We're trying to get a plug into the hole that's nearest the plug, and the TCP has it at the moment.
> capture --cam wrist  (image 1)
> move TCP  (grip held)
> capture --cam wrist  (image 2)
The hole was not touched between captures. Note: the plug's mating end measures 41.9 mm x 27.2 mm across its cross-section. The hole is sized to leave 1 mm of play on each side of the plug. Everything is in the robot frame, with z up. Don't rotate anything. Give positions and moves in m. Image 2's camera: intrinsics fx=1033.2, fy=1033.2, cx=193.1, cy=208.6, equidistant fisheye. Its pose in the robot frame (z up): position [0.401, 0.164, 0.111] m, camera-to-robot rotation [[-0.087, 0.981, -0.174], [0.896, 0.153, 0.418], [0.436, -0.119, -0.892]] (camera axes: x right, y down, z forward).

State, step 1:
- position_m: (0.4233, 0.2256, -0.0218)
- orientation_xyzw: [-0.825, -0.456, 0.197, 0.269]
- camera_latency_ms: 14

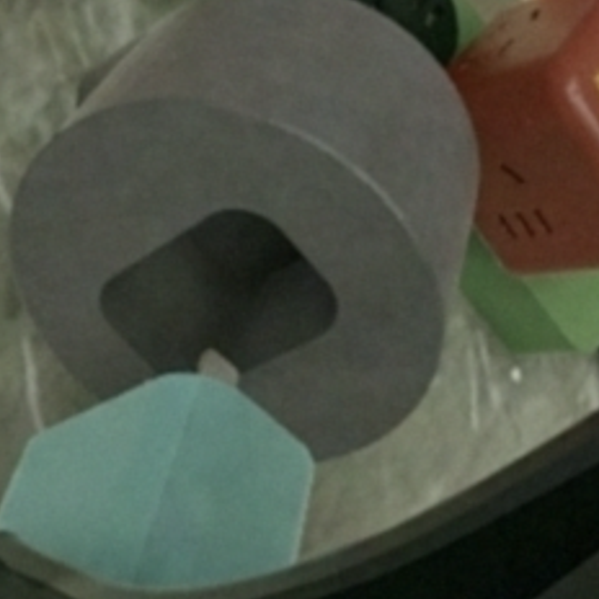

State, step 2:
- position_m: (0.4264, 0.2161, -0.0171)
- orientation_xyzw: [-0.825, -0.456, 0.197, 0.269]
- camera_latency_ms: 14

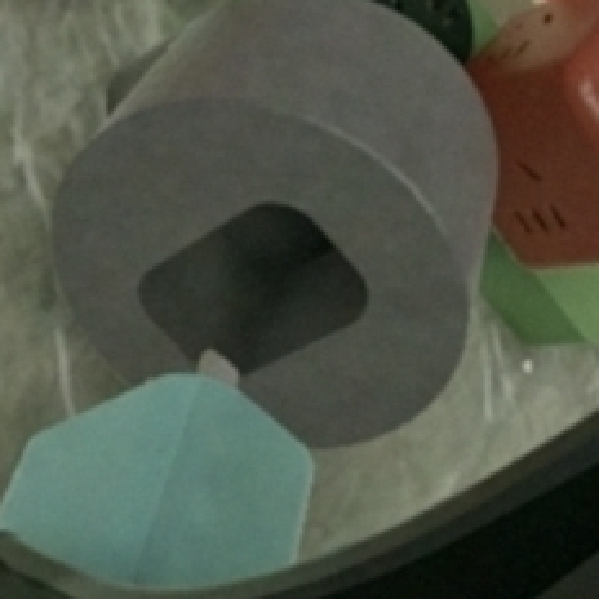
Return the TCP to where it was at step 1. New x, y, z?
(0.4233, 0.2256, -0.0218)
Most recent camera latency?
14 ms
